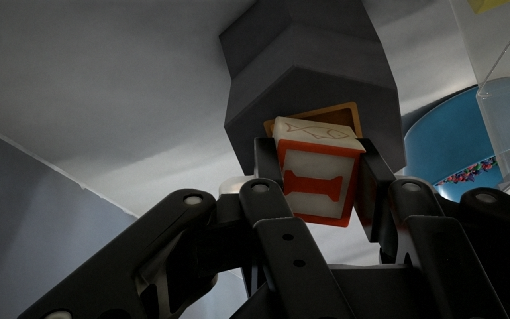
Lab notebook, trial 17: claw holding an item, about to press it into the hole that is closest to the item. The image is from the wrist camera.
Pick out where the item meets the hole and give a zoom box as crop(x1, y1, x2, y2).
crop(210, 50, 400, 240)
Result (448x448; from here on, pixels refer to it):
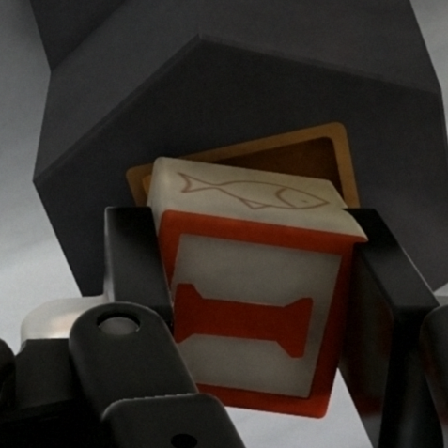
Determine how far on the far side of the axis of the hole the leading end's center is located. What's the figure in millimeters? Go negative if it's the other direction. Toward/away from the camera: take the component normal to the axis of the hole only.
-3.8
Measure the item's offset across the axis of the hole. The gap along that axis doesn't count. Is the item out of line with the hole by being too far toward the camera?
Yes
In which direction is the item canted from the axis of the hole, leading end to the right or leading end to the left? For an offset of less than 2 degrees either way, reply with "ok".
Left
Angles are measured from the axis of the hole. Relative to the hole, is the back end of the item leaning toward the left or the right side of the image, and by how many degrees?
Toward the right side, 5 degrees
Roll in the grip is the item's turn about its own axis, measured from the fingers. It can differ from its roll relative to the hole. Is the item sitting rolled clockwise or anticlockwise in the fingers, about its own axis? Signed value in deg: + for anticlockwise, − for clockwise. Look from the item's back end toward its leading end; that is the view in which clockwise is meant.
-7
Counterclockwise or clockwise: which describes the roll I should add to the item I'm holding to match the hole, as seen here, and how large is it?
Counterclockwise, 25°.
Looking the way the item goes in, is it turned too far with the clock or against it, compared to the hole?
With it
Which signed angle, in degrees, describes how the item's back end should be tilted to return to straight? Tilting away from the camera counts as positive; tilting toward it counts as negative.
+20°
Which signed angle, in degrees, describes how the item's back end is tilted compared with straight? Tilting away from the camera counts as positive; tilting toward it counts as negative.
-20°
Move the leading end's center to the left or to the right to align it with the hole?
Right
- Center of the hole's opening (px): (253,229)
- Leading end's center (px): (227,250)
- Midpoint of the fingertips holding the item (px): (234,269)
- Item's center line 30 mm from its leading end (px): (246,315)
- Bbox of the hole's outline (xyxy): [138, 134, 361, 312]
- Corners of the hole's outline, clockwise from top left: (138,177), (331,134), (361,279), (186,312)
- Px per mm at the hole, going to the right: 5.6
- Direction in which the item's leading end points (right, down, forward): [0.01, -0.33, 0.94]
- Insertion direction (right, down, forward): [0.05, -0.64, 0.76]
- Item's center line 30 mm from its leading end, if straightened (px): (234,375)
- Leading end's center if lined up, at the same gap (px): (256,264)
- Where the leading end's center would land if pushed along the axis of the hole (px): (225,215)
